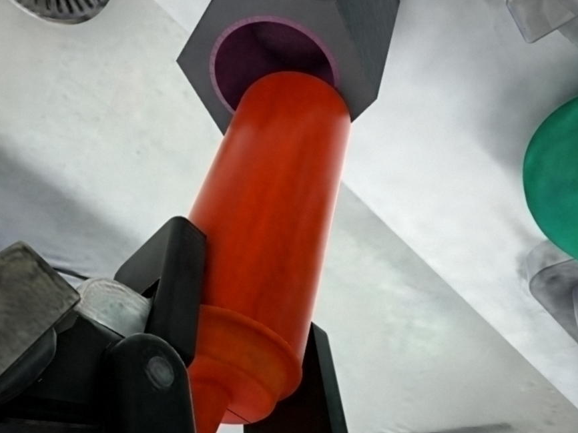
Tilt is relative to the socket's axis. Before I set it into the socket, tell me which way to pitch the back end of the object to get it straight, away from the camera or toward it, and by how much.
Away from the camera by 3.3°
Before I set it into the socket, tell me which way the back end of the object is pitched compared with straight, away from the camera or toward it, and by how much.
Toward the camera by 3.3°
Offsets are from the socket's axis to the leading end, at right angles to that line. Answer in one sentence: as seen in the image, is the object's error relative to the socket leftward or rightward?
Its error is rightward.
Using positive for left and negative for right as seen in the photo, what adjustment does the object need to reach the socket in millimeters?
+10.6 mm
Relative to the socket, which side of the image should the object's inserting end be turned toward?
Right
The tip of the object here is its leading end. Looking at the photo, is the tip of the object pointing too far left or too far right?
It's pointing too far left.
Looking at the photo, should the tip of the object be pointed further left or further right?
It should be pointed further right.
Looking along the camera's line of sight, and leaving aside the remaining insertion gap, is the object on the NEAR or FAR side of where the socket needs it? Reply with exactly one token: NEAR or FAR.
FAR
